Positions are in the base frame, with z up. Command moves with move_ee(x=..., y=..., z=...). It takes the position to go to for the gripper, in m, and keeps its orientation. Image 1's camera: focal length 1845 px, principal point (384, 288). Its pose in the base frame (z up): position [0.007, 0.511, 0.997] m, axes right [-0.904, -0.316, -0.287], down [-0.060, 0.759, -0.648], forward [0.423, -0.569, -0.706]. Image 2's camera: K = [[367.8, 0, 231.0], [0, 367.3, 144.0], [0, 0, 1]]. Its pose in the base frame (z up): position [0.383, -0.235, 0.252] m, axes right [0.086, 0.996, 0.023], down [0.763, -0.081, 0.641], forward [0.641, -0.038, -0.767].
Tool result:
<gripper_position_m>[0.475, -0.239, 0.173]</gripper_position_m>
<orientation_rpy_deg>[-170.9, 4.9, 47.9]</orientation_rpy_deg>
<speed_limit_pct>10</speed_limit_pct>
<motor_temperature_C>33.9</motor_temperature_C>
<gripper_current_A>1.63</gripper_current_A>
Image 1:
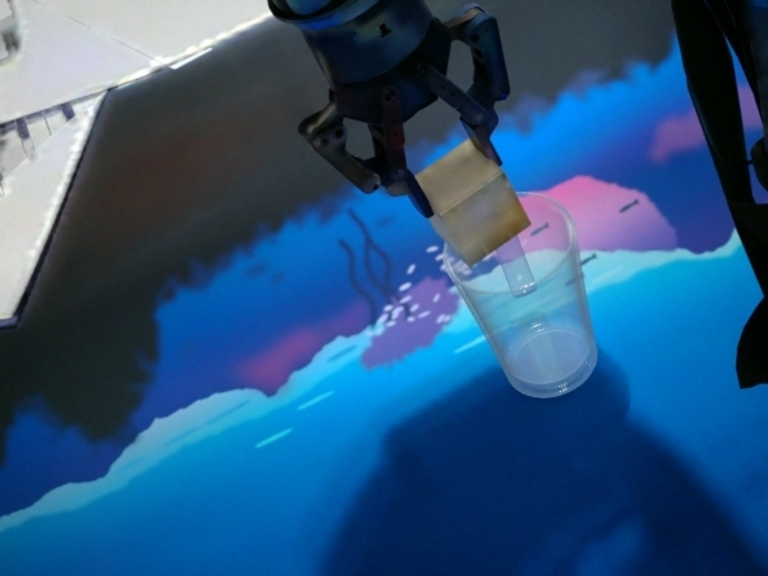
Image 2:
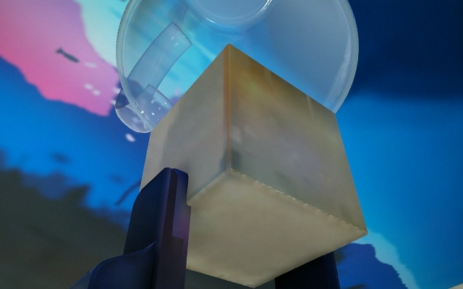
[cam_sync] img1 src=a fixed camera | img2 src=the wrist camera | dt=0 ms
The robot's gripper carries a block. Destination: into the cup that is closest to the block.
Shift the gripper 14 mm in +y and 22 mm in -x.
move_ee(x=0.453, y=-0.225, z=0.173)
